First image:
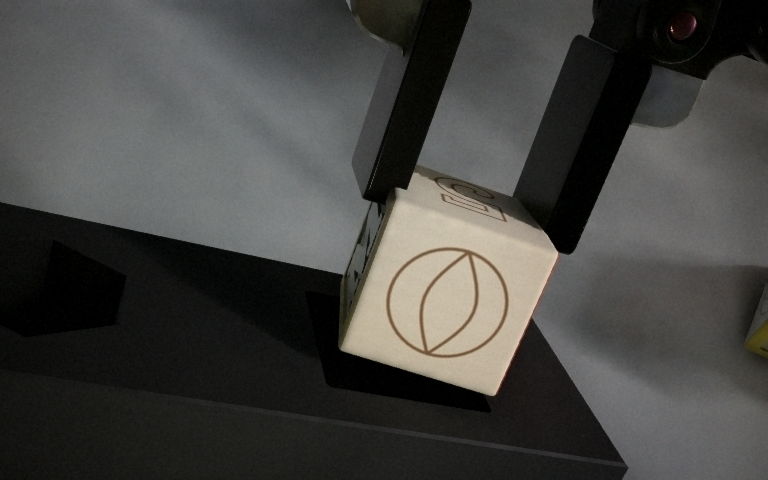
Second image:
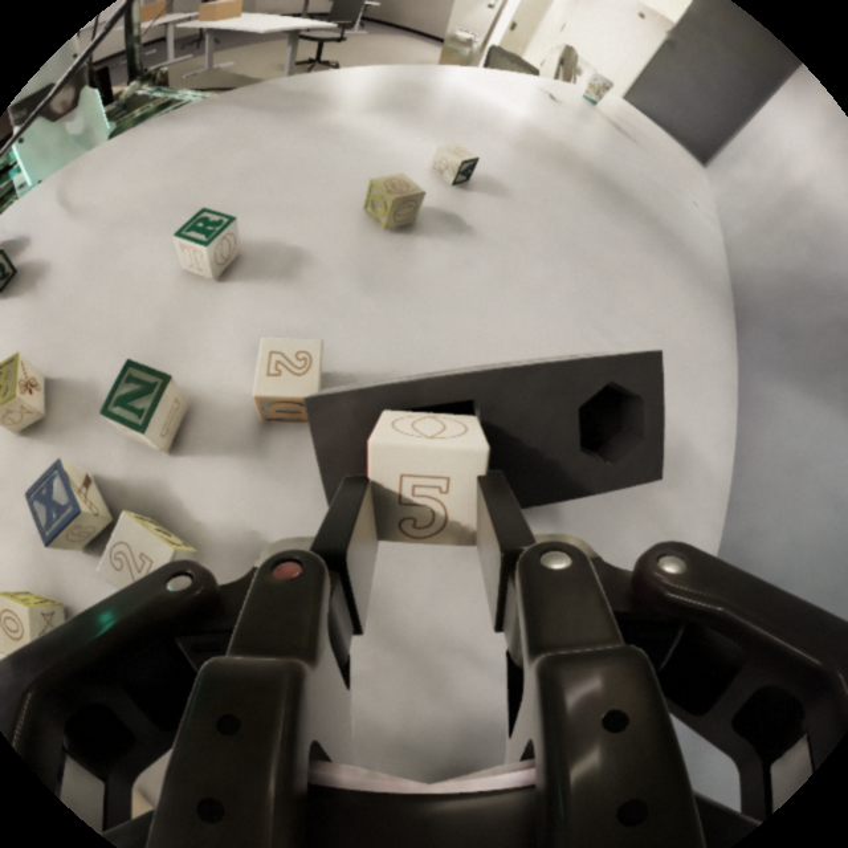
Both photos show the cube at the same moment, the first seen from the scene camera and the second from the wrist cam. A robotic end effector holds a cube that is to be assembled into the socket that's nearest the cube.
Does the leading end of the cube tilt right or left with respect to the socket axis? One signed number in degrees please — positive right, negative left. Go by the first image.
1.0
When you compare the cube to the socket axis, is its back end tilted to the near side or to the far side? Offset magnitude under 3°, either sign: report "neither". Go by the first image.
far side
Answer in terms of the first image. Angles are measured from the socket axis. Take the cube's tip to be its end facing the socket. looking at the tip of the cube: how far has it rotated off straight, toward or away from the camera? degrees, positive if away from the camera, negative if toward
-4.4°
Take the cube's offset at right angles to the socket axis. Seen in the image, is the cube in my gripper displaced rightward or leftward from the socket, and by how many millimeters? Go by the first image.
Rightward, 2.5 mm
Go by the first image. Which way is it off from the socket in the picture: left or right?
Right
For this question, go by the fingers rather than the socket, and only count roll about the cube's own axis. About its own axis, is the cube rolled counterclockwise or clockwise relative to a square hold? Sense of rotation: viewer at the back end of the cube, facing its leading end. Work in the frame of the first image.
clockwise
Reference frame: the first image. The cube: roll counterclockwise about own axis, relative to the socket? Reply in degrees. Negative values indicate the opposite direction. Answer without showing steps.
-12.1
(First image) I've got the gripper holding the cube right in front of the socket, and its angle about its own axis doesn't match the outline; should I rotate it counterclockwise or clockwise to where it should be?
Rotate it 12.1° counterclockwise.
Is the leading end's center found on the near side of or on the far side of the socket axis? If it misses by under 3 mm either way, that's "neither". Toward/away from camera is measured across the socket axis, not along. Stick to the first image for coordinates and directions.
neither
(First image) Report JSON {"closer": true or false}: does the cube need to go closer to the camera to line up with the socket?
{"closer": true}
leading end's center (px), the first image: (412, 338)
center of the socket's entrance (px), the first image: (393, 348)
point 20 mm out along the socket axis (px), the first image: (430, 262)
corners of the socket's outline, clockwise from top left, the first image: (304, 290), (447, 318), (492, 413), (326, 386)
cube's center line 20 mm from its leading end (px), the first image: (448, 248)
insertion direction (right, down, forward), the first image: [-0.34, 0.86, 0.39]
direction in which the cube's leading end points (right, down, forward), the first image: [-0.34, 0.89, 0.32]
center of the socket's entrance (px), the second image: (435, 451)
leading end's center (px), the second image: (427, 455)
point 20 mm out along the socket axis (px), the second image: (436, 471)
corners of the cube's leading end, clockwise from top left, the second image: (382, 409), (477, 415), (468, 497), (381, 491)
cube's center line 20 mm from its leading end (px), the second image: (426, 481)
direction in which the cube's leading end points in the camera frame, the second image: [0.03, -0.29, 0.96]
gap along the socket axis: 3.2 mm
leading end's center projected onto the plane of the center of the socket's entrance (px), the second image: (427, 452)
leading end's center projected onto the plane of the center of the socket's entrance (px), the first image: (406, 351)
